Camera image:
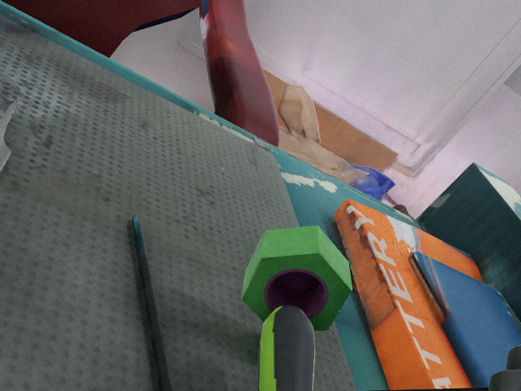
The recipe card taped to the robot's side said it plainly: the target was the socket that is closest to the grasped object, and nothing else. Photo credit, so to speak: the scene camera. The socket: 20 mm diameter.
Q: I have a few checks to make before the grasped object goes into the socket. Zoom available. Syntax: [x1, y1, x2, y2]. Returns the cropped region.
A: [240, 211, 420, 391]
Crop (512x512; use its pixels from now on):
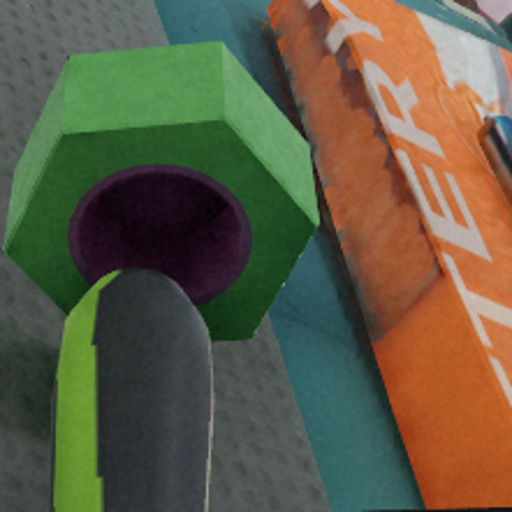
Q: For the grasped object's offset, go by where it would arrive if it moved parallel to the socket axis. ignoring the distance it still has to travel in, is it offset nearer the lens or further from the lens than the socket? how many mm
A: further from the lens, 2.3 mm
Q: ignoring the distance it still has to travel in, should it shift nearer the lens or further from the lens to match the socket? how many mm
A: nearer the lens, 2.3 mm
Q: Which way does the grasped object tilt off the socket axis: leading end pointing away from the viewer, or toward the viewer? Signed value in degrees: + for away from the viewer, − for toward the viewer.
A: -1
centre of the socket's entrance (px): (159, 239)
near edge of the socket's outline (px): (160, 171)
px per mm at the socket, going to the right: 8.2
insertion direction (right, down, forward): [0.06, -0.46, 0.89]
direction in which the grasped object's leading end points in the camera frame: [0.06, -0.47, 0.88]
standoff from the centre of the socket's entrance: 9.1 mm
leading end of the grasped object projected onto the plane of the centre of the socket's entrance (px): (137, 254)
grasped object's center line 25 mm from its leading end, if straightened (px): (133, 458)
